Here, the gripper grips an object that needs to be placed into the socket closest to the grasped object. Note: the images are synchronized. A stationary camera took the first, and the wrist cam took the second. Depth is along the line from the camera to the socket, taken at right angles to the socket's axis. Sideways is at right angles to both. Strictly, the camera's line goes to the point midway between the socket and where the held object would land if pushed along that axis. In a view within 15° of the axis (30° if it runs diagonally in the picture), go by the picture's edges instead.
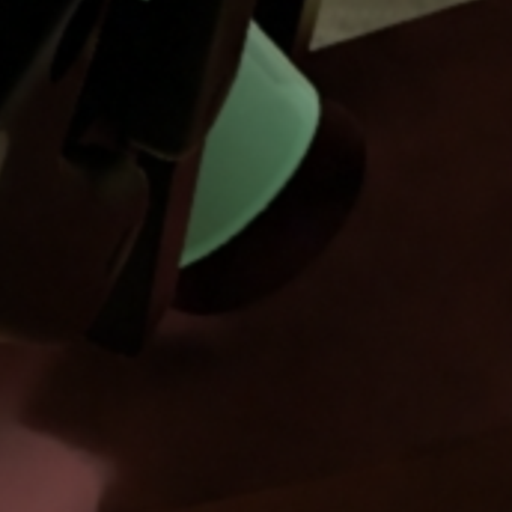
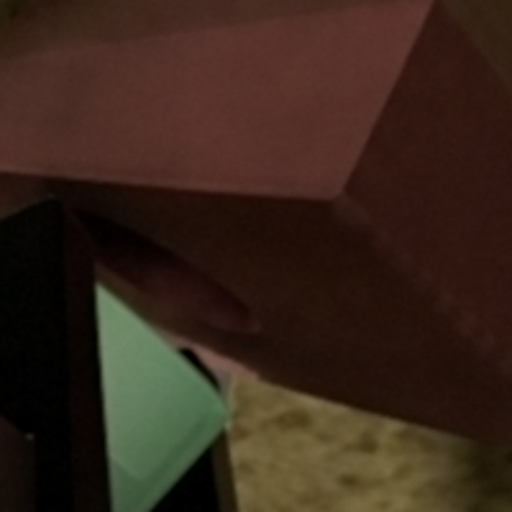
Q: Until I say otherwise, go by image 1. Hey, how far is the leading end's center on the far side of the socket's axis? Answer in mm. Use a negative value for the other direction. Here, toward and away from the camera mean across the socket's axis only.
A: -3.3
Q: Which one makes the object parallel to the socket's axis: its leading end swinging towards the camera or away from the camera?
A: Away
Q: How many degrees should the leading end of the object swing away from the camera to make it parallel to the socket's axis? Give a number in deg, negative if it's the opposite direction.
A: 13
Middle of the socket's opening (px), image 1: (252, 203)
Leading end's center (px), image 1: (222, 178)
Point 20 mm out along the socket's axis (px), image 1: (128, 77)
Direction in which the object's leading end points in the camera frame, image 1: [0.57, 0.63, 0.53]
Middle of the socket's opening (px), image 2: (153, 273)
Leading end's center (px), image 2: (149, 342)
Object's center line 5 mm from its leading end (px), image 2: (117, 375)
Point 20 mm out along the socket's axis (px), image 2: (60, 427)
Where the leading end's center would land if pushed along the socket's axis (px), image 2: (180, 288)
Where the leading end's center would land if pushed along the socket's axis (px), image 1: (264, 220)
